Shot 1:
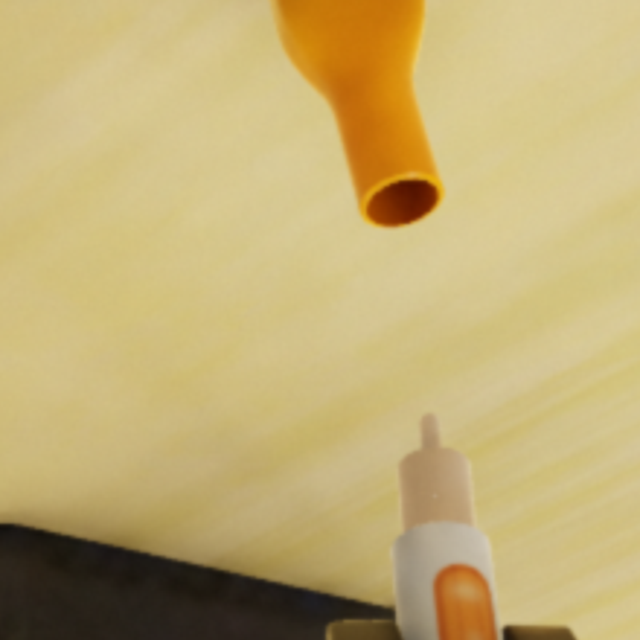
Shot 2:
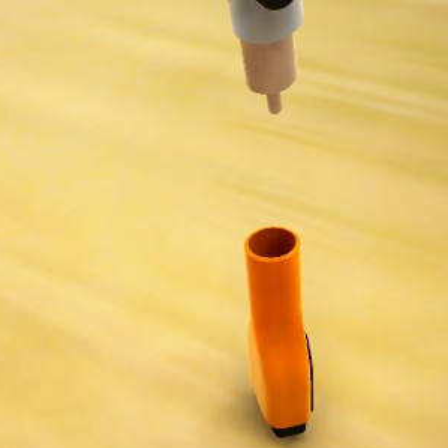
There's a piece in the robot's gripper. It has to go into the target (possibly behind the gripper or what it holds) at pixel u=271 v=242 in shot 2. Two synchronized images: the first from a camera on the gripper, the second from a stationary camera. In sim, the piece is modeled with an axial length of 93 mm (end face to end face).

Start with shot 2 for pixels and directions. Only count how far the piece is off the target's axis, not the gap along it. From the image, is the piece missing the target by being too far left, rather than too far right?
No

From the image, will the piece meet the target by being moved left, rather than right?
Yes

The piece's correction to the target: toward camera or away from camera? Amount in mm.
Away from camera, 2.9 mm.

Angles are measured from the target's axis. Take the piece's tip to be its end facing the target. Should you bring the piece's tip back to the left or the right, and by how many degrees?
The left, 4°

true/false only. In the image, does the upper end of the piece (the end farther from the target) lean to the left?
true

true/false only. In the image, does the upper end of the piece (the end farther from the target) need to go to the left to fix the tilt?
false

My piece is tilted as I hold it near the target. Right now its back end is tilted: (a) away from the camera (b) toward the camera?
b
